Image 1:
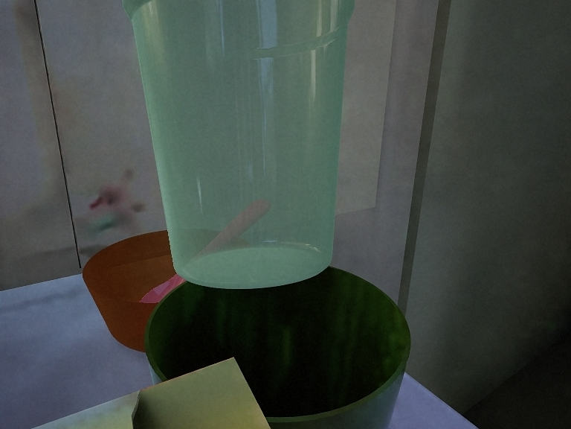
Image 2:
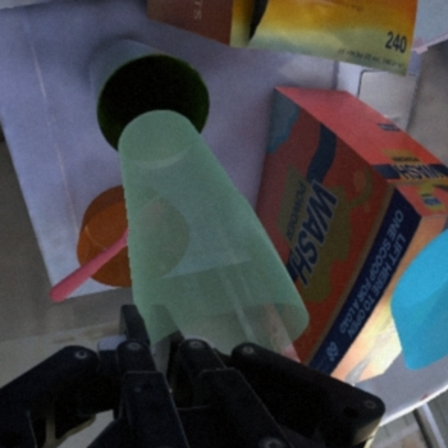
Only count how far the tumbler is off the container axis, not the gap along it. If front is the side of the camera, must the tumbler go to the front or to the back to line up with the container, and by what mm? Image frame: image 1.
To the front, 18.4 mm.

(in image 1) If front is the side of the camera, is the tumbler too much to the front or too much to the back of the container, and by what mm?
Too much to the back, 18.4 mm.

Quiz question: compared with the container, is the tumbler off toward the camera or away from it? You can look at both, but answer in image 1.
Away from it

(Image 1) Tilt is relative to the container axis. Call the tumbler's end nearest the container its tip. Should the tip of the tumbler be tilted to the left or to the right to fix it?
The tip should be tilted to the left.

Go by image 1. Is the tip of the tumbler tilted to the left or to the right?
The tip is tilted to the right.

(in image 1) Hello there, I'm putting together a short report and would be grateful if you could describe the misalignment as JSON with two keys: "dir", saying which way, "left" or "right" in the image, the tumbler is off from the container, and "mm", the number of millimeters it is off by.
{"dir": "left", "mm": 7.9}

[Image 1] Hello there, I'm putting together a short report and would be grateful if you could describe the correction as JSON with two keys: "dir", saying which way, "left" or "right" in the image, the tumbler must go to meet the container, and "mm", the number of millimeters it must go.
{"dir": "right", "mm": 7.9}

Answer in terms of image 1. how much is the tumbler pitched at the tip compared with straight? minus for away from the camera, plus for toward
+10°
